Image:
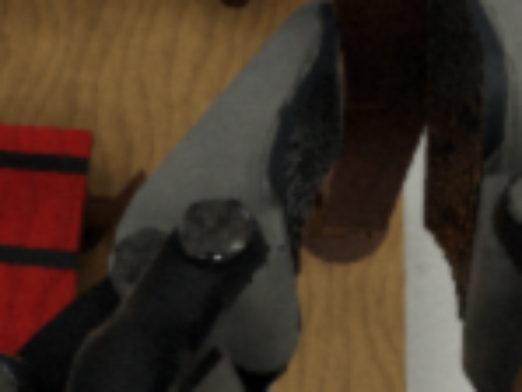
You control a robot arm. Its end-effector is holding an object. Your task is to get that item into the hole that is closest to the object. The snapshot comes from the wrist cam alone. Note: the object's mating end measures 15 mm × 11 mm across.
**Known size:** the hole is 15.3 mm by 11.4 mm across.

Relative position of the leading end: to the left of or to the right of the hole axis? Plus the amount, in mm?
right, 1 mm

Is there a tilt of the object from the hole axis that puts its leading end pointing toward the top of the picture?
no

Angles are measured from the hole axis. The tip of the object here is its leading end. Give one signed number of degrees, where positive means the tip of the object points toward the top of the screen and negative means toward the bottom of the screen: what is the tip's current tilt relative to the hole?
-5

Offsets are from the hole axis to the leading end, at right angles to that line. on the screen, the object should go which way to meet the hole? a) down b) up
b

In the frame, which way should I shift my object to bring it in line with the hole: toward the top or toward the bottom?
top

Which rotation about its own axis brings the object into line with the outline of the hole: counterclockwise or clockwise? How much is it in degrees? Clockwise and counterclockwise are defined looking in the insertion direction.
counterclockwise, 1°
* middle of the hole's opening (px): (340, 215)
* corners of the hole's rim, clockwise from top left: (313, 194), (369, 196), (368, 237), (311, 235)
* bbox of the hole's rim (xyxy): [311, 194, 369, 237]
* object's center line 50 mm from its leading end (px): (377, 120)
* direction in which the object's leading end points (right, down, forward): [-0.09, 0.52, 0.85]

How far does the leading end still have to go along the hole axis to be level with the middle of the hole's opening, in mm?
Can't tell exactly from this far: about 18 to 43 mm. A closer look would help.
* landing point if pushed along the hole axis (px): (342, 243)
